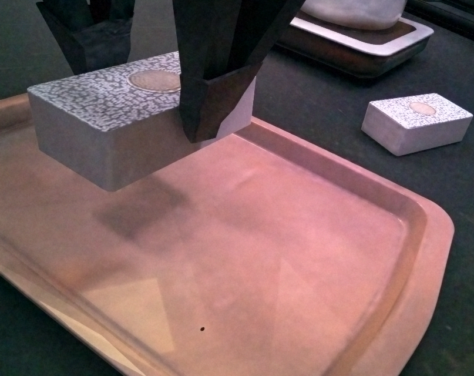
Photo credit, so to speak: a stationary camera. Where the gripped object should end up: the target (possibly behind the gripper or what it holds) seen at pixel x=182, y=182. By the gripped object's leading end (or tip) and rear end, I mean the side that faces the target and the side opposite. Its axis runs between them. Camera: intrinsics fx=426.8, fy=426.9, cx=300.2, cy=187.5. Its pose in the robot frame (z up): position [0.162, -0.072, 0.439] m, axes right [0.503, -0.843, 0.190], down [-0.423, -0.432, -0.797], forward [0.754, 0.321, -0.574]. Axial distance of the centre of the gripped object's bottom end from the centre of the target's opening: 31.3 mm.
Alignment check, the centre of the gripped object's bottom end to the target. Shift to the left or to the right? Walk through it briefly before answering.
Leading end at (158, 134), target at (182, 182)
Gap along the axis ≈ 31.3 mm
Pushed straight in, it lands at (158, 199)
Its miss has a component of 23.6 px to the left
Scale that way ≈ 2.42 px/mm
Offset = 23.6 / 2.42 = 9.8 mm
So: Right
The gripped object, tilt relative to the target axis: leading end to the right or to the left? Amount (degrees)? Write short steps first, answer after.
Leading end at (158, 134)
20 mm back along its center line: (156, 83)
If it were straight, that would be at (157, 84)
The difference has a component of 1.3 px to the left
At about 3.04 px/mm, that's 1.3 / 3.04 = 0.4 mm
Its rear end leans asin(0.4 / 20) = 1° that way, so its leading end points to the right
So: 1° right
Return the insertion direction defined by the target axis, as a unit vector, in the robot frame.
[0.00, 0.00, -1.00]
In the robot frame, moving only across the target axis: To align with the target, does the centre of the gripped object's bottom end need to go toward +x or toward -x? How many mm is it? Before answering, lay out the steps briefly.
Move to the right ≈ 9.7 mm, along [0.69, -0.72, 0.00]
Move further from the camera ≈ 12.4 mm, along [0.72, 0.69, 0.00]
x: 9.7 × 0.69 + 12.4 × 0.72 = 15.6 mm
So: 15.6 mm +x
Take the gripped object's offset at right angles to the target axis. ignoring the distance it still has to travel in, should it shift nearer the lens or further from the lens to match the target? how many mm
further from the lens, 12.4 mm
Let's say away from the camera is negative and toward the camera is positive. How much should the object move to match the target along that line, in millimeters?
-12.4 mm
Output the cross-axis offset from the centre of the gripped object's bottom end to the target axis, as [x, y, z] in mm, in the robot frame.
[15.7, 1.6, 0.0]
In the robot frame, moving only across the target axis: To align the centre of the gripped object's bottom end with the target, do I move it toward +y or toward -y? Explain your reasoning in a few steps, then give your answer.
Move to the right ≈ 9.7 mm, along [0.69, -0.72, 0.00]
Move further from the camera ≈ 12.4 mm, along [0.72, 0.69, 0.00]
y: 9.7 × -0.72 + 12.4 × 0.69 = 1.6 mm
So: +y
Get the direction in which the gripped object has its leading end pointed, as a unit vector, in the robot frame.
[0.00, -0.03, -1.00]
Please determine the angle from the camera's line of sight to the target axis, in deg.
54
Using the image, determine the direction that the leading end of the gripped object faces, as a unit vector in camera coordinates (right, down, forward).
[-0.17, 0.81, 0.56]
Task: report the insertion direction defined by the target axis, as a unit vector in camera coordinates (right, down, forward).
[-0.19, 0.80, 0.57]
